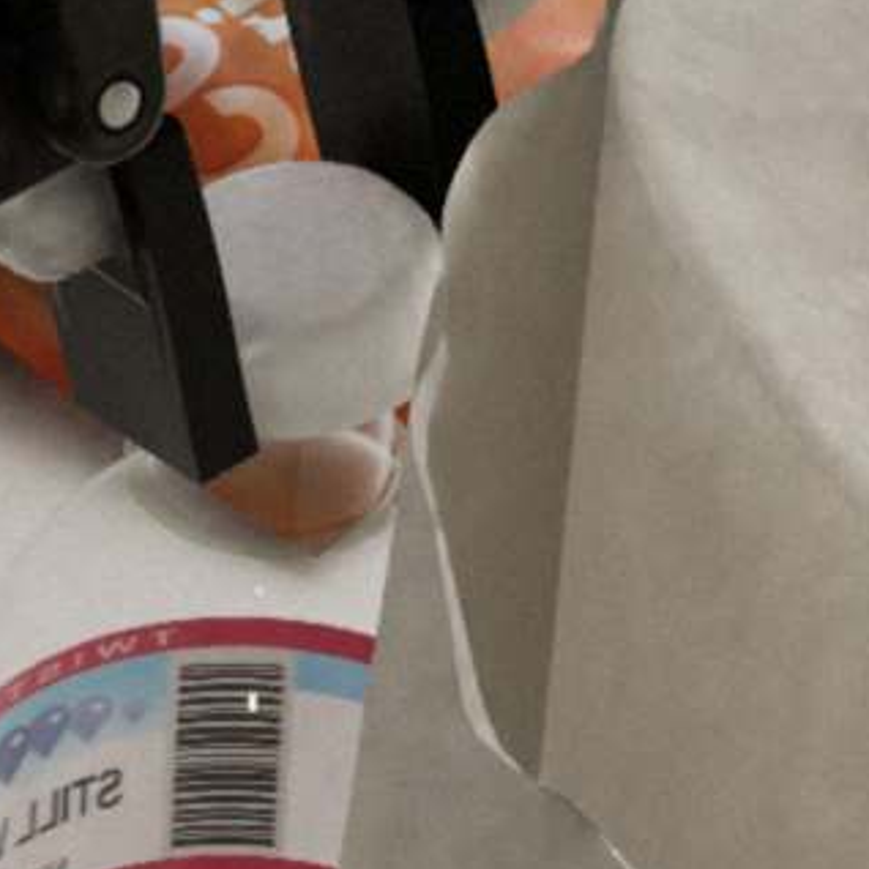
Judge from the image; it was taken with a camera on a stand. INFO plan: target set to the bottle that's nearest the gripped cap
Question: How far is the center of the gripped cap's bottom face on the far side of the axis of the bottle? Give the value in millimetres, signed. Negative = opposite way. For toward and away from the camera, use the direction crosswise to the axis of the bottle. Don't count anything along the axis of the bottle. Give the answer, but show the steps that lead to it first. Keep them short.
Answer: Lower end at (303, 344), bottle at (276, 373)
Gap along the axis ≈ 2.6 mm
Pushed straight on, it lands at (302, 366)
Its miss has a component of 8.3 px away from the camera
Scale that way ≈ 6.6 px/mm
Offset = 8.3 / 6.6 = 1.3 mm
Answer: +1.3
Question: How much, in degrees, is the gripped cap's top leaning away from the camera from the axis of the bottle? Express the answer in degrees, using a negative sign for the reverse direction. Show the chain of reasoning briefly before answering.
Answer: If it were straight, the gripped cap would be seen about 52° from end-on
It's seen about 51° from end-on
Its top leans 52 - 51 = 1° towards the camera, so its lower end points away from the camera
Answer: -1
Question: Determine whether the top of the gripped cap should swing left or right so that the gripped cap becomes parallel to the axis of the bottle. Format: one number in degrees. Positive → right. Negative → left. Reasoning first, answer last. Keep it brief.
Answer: Lower end at (303, 344)
10 mm back along its center line: (290, 260)
If it were straight, that would be at (308, 259)
The difference has a component of 18.0 px left
At about 10.84 px/mm, that's 18.0 / 10.84 = 1.7 mm
Its top leans asin(1.7 / 10) = 10° that way, so its lower end points right
Answer: +10
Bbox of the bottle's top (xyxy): [156, 300, 396, 447]
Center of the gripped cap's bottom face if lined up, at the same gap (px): (277, 351)
